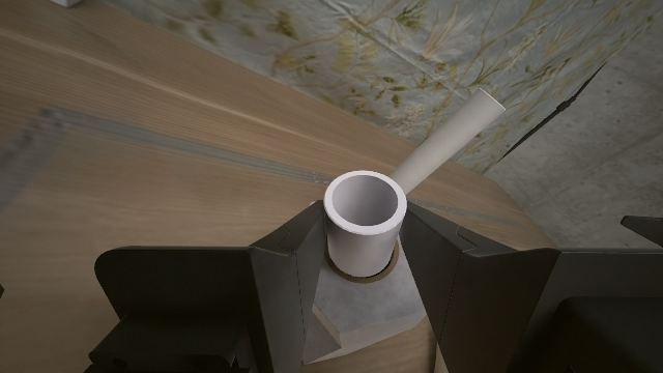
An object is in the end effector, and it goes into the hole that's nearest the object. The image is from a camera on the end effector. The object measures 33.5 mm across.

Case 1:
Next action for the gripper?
Move the object 5.7 mm to the far side. Then push it straight in.
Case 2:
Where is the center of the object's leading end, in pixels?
(359, 246)
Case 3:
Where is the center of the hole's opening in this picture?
(360, 245)
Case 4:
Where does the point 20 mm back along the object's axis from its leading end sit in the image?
(361, 225)
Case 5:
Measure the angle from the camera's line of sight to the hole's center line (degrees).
28 deg
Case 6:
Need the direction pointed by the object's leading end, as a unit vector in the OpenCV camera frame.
[0.04, 0.67, 0.74]
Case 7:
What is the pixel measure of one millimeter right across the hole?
1.7
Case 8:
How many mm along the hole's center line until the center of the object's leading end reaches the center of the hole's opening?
9.5 mm
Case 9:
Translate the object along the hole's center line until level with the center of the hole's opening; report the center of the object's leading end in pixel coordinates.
(359, 254)
